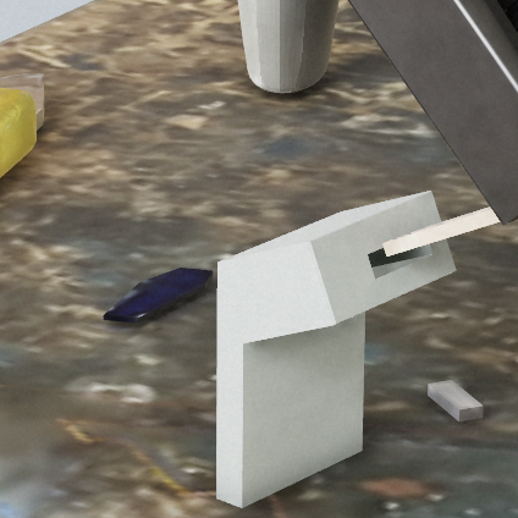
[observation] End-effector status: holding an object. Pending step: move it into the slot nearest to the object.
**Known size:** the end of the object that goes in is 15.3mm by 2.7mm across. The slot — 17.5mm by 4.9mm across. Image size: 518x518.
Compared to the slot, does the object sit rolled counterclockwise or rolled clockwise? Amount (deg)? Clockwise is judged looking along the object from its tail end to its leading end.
2° clockwise
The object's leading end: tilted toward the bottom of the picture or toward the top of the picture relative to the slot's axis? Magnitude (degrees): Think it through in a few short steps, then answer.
Leading end at (409, 240)
20 mm back along its center line: (485, 217)
If it were straight, that would be at (487, 223)
The difference has a component of 6.6 px toward the top of the picture
At about 5.34 px/mm, that's 6.6 / 5.34 = 1.2 mm
Its tail end leans asin(1.2 / 20) = 3° that way, so its leading end points toward the bottom of the picture
Answer: 3° down
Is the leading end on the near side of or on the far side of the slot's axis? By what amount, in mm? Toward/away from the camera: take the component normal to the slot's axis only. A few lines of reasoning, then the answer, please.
Leading end at (409, 240), slot at (400, 254)
Gap along the axis ≈ 1.7 mm
Pushed straight in, it lands at (403, 242)
Its miss has a component of 5.4 px to the far side
Scale that way ≈ 3.54 px/mm
Offset = 5.4 / 3.54 = 1.5 mm
Answer: 1.5 mm to the far side
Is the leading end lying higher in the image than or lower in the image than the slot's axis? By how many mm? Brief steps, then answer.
Leading end at (409, 240), slot at (400, 254)
Gap along the axis ≈ 1.7 mm
Pushed straight in, it lands at (403, 242)
Its miss has a component of 11.2 px toward the top of the picture
Scale that way ≈ 5.21 px/mm
Offset = 11.2 / 5.21 = 2.1 mm
Answer: 2.1 mm higher
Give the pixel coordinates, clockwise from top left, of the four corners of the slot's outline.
(367, 254), (425, 229), (432, 254), (375, 279)
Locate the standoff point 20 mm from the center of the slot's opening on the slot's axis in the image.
(477, 237)
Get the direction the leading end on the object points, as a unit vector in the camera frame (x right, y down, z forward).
[-0.64, 0.19, 0.74]
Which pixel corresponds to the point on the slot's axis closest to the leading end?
(406, 252)
